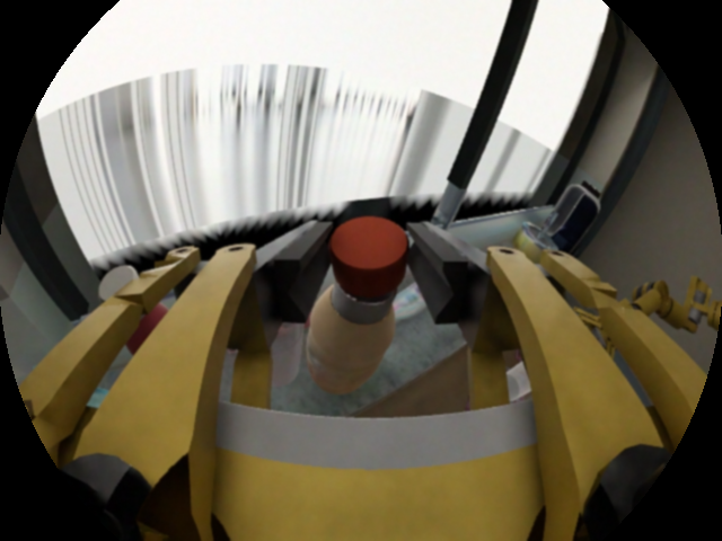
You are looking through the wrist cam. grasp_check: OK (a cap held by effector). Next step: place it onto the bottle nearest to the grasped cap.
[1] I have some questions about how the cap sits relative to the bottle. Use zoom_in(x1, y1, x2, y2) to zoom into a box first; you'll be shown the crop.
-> zoom_in(300, 250, 420, 370)
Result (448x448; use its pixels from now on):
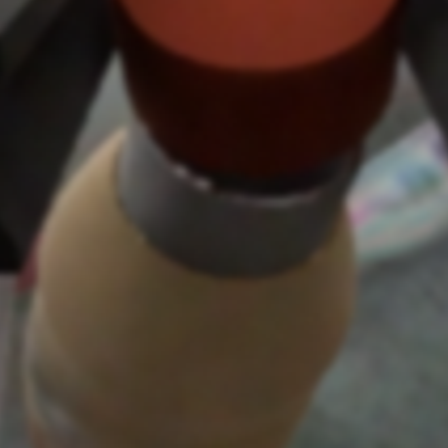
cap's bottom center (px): (259,61)
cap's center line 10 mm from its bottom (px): (259,14)
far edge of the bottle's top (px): (278,35)
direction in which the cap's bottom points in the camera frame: [0.03, 0.64, 0.77]
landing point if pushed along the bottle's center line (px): (250,91)
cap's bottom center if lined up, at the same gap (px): (263,82)
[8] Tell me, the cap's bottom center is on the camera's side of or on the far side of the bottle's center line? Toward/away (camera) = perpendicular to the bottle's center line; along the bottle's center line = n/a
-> far side
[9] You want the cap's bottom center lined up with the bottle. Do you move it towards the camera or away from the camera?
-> towards
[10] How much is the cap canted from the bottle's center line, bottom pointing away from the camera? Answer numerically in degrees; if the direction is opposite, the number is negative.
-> 8
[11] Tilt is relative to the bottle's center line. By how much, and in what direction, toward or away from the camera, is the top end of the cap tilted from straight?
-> 8° toward the camera
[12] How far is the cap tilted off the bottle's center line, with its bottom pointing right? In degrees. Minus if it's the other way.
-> 12
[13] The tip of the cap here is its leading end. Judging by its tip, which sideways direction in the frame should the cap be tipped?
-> Left
